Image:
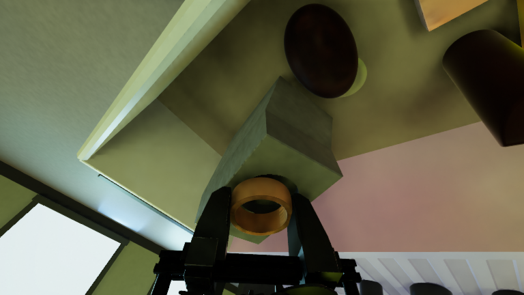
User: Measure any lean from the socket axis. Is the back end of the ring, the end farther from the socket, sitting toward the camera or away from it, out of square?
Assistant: Toward the camera
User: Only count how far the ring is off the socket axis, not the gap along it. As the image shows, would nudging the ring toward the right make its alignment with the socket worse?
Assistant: No
